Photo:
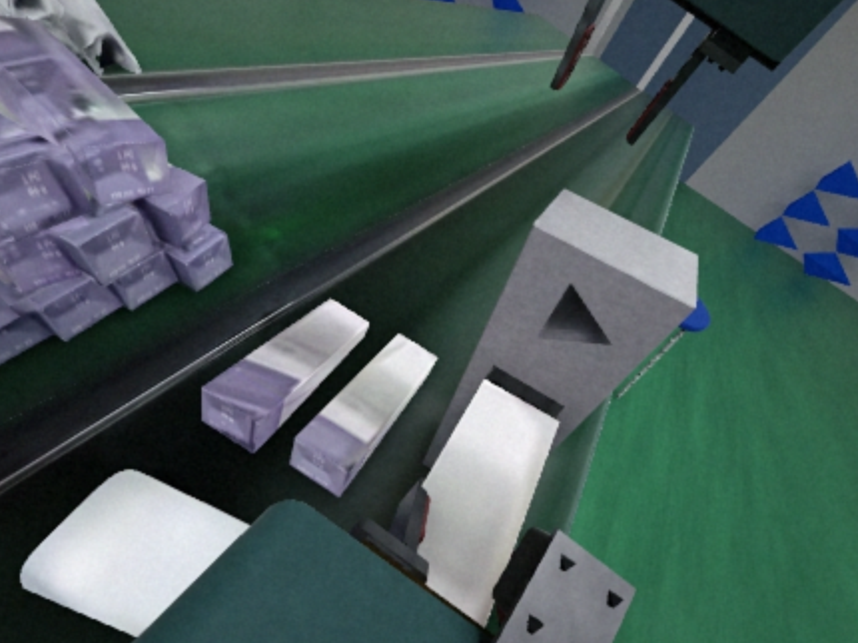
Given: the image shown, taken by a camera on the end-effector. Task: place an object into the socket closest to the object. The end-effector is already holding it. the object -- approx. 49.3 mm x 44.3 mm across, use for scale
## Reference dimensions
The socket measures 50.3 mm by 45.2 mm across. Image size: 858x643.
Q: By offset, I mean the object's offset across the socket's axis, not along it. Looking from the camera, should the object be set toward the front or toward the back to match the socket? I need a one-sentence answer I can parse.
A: It should be set toward the back.
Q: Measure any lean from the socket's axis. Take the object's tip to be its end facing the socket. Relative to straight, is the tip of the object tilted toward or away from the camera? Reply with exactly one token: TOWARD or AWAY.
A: TOWARD
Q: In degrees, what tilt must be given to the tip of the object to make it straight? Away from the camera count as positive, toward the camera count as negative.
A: +4°
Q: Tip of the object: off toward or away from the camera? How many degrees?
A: Toward, 4°
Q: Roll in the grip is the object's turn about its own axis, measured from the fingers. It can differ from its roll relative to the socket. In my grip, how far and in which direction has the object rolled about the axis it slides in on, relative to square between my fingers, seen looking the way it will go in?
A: 14° counterclockwise
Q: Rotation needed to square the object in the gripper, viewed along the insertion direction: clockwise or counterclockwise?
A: Clockwise
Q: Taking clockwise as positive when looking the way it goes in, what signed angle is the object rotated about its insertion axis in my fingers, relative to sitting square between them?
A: -14°
